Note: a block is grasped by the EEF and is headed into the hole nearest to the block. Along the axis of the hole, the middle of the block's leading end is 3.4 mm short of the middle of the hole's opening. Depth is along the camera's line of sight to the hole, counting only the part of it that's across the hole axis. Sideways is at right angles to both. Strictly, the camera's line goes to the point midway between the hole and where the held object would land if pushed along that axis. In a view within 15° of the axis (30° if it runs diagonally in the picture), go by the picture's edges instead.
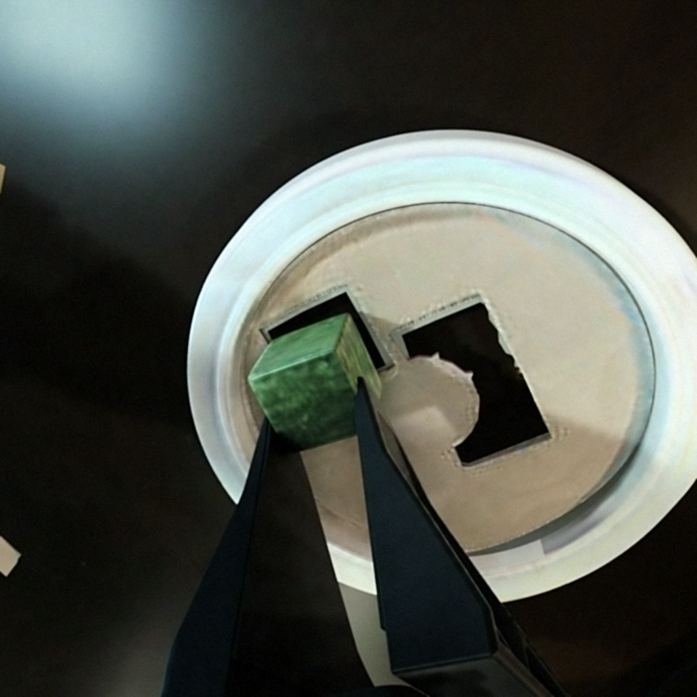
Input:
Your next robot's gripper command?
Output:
Turn the block 7.1° counterclockwise, as seen from its rear end. Shift the block 0.2 cm left and 0.3 cm to the near side. Then slide it straight in.
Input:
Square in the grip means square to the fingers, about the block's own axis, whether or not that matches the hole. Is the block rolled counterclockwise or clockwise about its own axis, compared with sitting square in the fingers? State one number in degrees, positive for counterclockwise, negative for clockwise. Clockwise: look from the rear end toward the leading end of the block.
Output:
-2.4
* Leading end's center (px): (327, 361)
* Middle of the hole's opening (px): (325, 347)
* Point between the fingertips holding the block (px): (324, 403)
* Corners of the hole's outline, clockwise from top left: (256, 329), (345, 281), (395, 366), (308, 406)
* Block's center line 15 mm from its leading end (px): (319, 382)
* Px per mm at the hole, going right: 2.9
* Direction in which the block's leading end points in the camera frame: [0.13, -0.41, 0.90]
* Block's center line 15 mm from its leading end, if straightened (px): (319, 381)
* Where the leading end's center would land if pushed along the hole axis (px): (329, 357)
